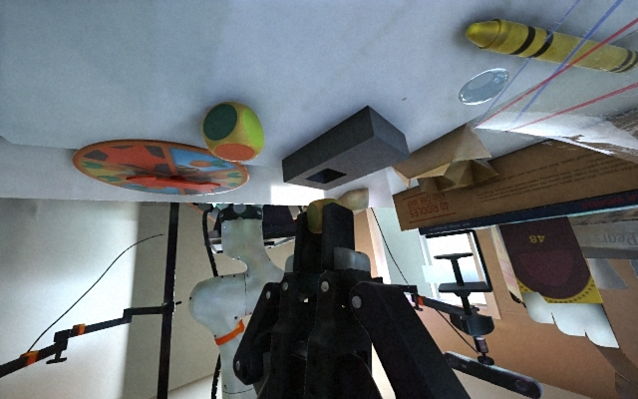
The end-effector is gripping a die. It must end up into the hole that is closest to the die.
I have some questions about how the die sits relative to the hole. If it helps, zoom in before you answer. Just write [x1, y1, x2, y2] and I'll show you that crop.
[260, 120, 360, 220]
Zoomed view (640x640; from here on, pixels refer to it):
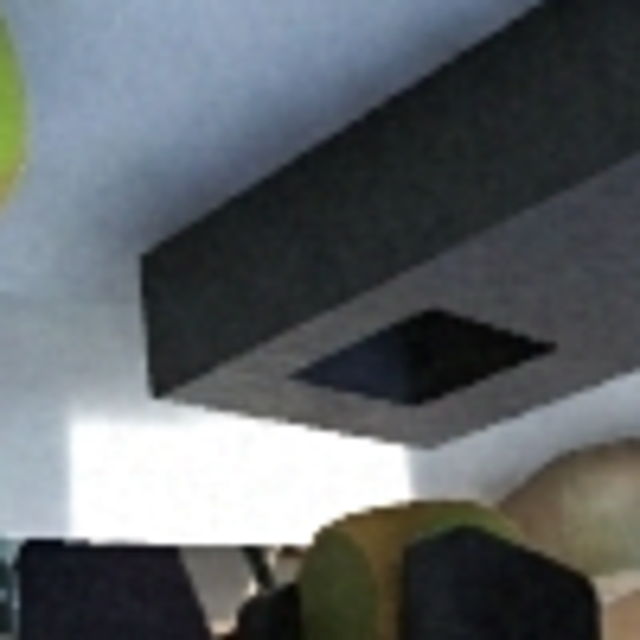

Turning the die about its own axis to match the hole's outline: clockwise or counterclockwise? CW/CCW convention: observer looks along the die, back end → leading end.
Clockwise

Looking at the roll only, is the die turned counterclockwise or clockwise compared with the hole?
Counterclockwise

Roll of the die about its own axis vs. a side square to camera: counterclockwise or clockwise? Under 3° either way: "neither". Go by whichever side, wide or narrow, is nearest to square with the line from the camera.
Clockwise
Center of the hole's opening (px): (422, 362)
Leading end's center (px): (405, 523)
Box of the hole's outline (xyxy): [280, 307, 561, 408]
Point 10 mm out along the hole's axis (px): (434, 452)

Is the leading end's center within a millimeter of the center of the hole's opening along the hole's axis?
No
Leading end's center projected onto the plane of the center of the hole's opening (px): (384, 369)
